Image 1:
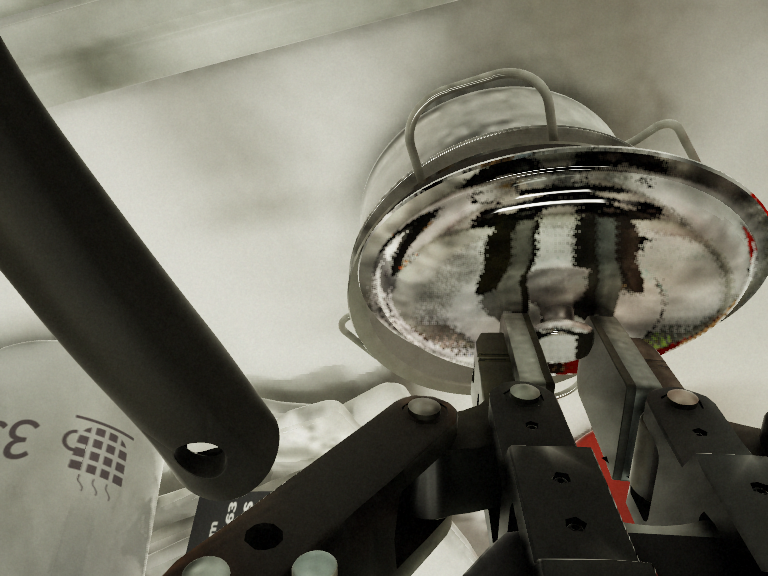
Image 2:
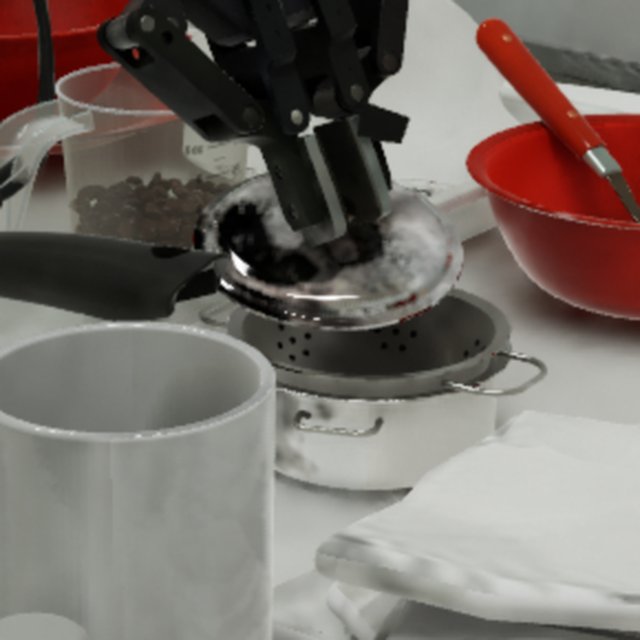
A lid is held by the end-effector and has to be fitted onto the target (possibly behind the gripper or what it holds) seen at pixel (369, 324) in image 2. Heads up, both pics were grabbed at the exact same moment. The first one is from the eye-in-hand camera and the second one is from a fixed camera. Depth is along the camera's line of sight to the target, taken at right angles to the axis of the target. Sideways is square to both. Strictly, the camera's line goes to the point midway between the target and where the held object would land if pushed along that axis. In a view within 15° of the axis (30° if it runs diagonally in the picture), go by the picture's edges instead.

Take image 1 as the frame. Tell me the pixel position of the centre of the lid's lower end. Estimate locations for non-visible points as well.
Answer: (553, 282)
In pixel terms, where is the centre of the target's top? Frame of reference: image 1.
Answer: (517, 290)
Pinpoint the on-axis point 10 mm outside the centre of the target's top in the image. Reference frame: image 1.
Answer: (525, 315)
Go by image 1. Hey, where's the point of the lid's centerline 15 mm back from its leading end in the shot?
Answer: (558, 336)
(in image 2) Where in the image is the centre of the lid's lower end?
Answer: (328, 246)
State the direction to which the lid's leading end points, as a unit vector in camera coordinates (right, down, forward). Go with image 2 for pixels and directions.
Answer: [-0.11, 0.86, 0.49]
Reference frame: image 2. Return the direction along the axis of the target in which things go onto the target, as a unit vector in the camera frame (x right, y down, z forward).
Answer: [-0.03, 0.97, 0.23]
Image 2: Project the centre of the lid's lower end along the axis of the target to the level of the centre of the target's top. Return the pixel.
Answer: (327, 305)
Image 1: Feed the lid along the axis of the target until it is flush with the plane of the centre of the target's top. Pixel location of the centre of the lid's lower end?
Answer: (531, 226)
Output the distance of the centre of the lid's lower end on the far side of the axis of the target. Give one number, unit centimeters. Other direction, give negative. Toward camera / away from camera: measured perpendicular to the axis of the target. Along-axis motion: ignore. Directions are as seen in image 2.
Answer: 1.87
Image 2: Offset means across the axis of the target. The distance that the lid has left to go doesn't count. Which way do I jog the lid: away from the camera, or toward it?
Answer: toward
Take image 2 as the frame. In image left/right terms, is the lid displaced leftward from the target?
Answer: Yes
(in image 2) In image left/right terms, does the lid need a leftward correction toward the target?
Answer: No
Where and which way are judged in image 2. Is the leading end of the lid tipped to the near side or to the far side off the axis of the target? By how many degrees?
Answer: far side, 17 degrees
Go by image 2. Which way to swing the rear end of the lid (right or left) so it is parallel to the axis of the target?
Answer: left
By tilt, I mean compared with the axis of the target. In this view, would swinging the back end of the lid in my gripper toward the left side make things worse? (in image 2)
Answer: No
